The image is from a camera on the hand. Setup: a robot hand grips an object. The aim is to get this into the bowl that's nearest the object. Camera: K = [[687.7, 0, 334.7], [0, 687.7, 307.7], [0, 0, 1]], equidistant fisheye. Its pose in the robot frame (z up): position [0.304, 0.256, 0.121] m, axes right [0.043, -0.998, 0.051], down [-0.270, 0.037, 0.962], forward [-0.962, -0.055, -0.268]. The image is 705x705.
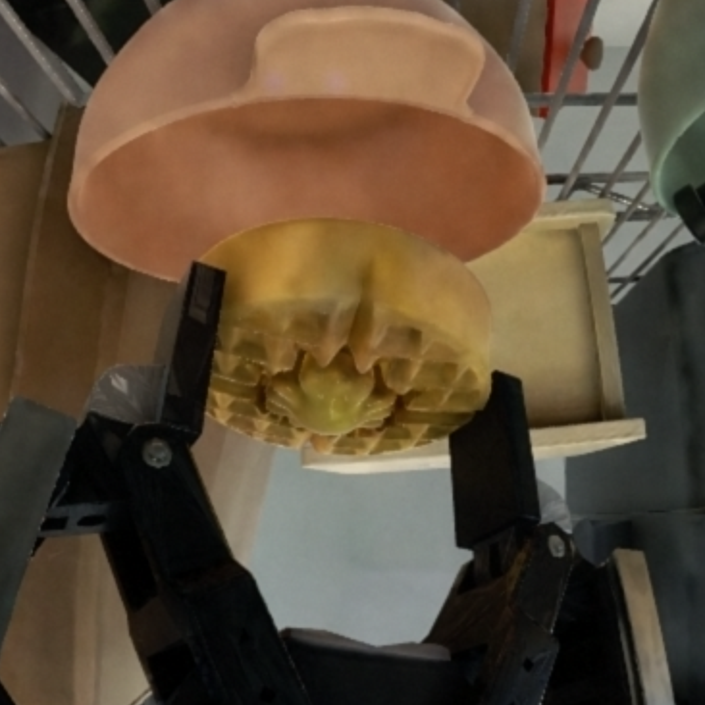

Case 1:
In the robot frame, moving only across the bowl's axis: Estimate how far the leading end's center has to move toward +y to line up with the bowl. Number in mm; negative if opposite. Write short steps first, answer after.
Move to the right ≈ -6.2 mm, along [0.04, -1.00, 0.00]
Move further from the camera ≈ -0.8 mm, along [-1.00, -0.04, 0.00]
y: -6.2 × -1.0 + -0.8 × -0.04 = 6.2 mm
Final answer: 6.2
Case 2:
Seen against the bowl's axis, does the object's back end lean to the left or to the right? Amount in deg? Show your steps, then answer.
Leading end at [337, 314]
30 mm back along its center line: [327, 426]
If it were straight, that would be at [344, 438]
The difference has a component of 17.1 px to the left
At about 4.43 px/mm, that's 17.1 / 4.43 = 3.9 mm
Its back end leans asin(3.9 / 30) = 7° that way, so its leading end points to the right
Final answer: 7° left
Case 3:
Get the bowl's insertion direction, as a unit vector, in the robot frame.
[0.00, 0.00, -1.00]
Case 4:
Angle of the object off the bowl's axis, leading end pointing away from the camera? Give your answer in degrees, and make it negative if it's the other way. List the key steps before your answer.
If it were straight, the object would be seen about 75° from end-on
It's seen about 55° from end-on
Its back end leans 75 - 55 = 20° nearer to the camera, so its leading end points further from the camera
Final answer: 20
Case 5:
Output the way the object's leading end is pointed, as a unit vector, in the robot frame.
[-0.33, -0.14, -0.93]
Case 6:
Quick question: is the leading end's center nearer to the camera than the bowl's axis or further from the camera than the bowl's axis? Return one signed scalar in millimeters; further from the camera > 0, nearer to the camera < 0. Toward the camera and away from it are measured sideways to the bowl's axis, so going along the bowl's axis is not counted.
0.8
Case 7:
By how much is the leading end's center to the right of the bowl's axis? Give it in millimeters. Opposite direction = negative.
6.2
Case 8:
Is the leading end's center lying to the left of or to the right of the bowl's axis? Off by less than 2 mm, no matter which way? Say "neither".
right
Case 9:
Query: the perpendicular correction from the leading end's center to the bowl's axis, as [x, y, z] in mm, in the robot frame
[0.5, 6.2, 0.0]
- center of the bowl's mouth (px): [308, 224]
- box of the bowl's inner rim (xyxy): [77, 101, 535, 290]
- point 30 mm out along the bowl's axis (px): [313, 340]
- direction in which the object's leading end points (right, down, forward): [0.08, -0.81, 0.58]
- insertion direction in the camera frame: [-0.05, -0.96, 0.27]
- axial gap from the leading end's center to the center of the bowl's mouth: 23.6 mm
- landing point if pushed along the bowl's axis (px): [332, 224]
